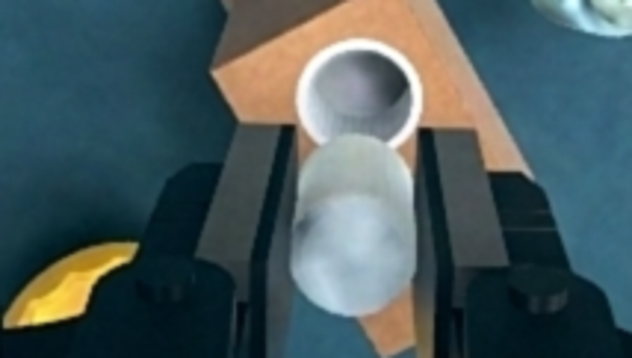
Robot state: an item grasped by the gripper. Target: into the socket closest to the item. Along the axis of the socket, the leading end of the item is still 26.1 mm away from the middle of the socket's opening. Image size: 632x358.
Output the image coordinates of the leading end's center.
[354, 186]
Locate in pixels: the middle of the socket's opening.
[359, 99]
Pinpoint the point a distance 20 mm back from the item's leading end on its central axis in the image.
[353, 253]
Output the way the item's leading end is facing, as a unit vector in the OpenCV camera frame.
[0.00, -0.15, 0.99]
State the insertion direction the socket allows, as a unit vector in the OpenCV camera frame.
[0.00, -0.20, 0.98]
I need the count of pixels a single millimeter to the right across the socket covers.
6.8
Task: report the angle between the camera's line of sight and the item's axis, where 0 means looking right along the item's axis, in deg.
21.7 deg
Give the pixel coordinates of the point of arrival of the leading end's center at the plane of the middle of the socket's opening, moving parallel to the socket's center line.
[357, 109]
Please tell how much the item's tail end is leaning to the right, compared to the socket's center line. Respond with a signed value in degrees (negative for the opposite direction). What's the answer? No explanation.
0.2
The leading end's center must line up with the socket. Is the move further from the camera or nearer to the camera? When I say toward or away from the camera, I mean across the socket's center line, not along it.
Nearer
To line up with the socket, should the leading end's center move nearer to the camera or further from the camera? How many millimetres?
Nearer, 1.6 mm
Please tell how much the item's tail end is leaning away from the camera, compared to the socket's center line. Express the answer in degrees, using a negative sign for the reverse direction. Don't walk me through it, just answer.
-3.1
